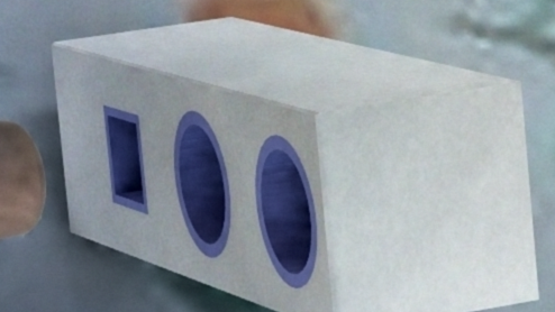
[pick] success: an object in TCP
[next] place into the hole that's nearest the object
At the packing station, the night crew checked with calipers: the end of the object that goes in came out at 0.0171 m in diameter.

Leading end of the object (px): (38, 173)
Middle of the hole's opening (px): (201, 184)
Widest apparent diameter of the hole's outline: 121 px
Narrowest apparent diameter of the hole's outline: 42 px
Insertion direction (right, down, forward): [0.89, -0.15, 0.43]
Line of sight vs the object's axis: 72°
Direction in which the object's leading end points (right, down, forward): [0.89, -0.14, 0.43]
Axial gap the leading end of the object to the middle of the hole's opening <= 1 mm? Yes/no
No
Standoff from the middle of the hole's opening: 24.9 mm
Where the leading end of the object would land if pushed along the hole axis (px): (196, 149)
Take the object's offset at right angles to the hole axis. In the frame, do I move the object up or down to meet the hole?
down
